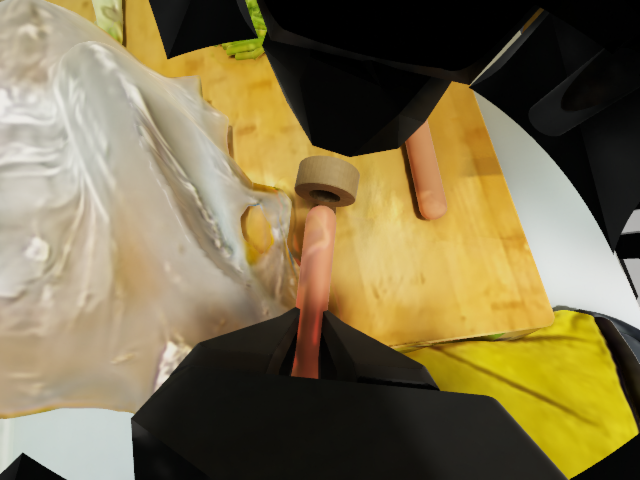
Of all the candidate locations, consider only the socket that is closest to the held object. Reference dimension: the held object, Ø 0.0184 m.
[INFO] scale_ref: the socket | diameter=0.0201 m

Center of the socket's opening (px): [324, 196]
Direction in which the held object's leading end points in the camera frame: [0.11, -0.99, 0.10]
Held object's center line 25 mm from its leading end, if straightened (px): [315, 245]
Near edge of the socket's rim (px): [325, 190]
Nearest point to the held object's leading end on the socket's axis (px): [322, 207]
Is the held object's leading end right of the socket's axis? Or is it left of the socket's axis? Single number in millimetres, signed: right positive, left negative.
0
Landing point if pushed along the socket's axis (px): [325, 195]
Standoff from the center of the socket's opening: 7 mm
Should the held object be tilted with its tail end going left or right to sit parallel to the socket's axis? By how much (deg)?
5° left
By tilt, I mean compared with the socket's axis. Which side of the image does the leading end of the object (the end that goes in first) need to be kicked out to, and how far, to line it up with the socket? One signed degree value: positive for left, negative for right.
-5°
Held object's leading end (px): [323, 205]
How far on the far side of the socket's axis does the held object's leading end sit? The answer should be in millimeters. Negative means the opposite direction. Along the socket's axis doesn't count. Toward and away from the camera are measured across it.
-3
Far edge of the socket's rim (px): [323, 201]
